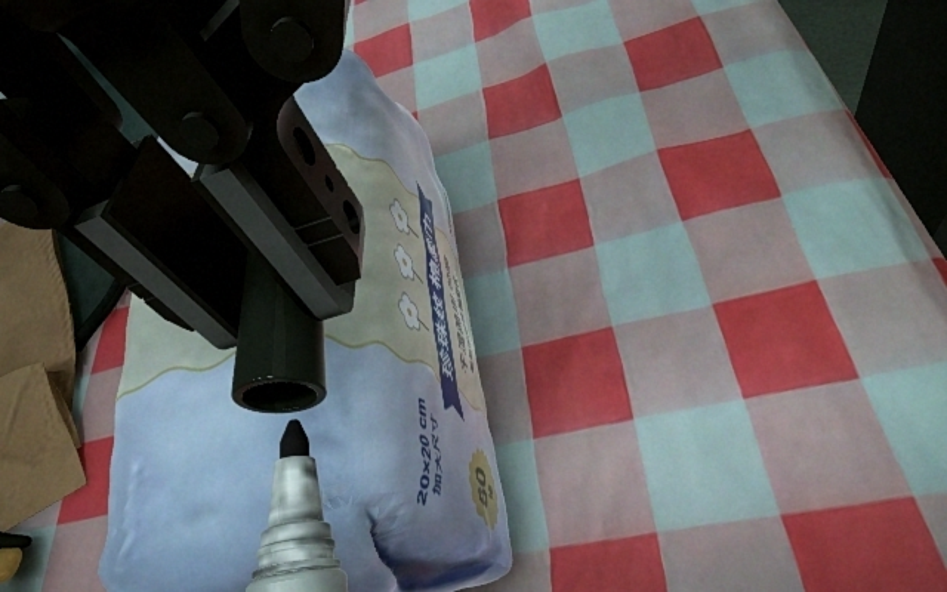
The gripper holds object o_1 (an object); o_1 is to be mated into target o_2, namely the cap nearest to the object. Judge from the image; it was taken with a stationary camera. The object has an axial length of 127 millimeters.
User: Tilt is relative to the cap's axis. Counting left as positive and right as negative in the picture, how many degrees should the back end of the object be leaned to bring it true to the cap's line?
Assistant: 2°
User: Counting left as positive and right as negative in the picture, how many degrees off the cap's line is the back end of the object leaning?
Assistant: -2°
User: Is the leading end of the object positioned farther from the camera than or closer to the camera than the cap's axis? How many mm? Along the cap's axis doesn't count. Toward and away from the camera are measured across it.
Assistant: farther, 3.9 mm
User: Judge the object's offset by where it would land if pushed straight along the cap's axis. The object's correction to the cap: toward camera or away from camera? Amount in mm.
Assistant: Toward camera, 3.9 mm.
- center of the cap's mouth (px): [280, 397]
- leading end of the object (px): [293, 420]
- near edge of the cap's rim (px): [280, 382]
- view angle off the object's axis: 71°
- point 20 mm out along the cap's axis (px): [276, 512]
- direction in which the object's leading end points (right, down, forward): [-0.16, -0.86, 0.48]
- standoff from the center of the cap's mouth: 3.0 mm
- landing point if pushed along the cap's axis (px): [294, 405]
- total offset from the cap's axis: 4.6 mm
